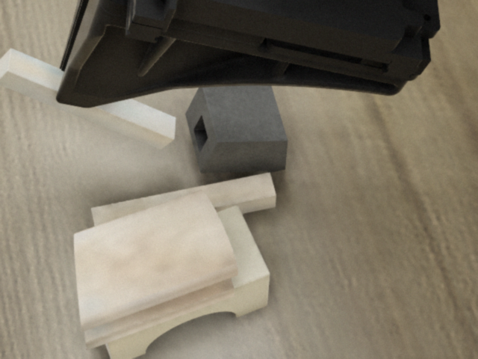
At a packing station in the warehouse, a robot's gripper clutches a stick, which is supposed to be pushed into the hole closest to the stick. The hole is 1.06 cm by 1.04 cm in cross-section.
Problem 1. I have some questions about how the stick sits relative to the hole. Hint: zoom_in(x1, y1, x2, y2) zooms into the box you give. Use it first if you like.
zoom_in(50, 50, 240, 240)
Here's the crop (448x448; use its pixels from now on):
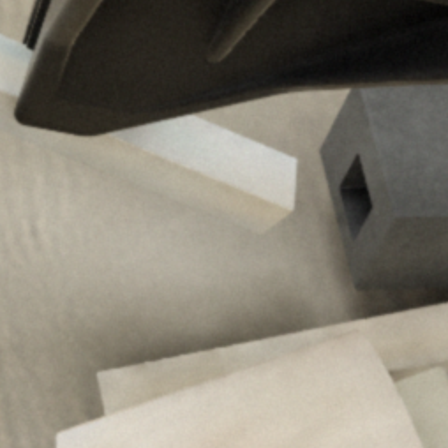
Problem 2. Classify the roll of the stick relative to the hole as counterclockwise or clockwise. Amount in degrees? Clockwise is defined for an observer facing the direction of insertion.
5 degrees clockwise
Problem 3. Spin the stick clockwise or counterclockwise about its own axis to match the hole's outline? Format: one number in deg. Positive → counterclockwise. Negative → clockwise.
+5
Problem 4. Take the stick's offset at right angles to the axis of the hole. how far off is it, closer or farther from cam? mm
farther, 6 mm
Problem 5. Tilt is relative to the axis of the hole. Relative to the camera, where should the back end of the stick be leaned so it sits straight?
Away from the camera
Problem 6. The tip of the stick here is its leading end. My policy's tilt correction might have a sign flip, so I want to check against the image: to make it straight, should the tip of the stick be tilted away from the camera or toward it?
The tip should be tilted toward the camera.
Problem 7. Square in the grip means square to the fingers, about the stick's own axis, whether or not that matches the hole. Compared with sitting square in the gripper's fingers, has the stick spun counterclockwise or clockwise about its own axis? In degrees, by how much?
1 degree clockwise
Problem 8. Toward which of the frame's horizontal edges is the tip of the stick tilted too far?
Toward the bottom edge
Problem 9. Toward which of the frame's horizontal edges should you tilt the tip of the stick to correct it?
Toward the top edge
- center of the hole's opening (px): (355, 197)
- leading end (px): (279, 197)
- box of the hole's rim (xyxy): [339, 151, 372, 242]
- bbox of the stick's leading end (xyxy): [261, 158, 298, 236]
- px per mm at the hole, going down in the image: 6.3
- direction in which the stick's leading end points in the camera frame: [0.80, 0.32, 0.50]
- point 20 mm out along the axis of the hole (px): (237, 199)
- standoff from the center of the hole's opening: 11 mm
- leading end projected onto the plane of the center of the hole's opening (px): (343, 196)
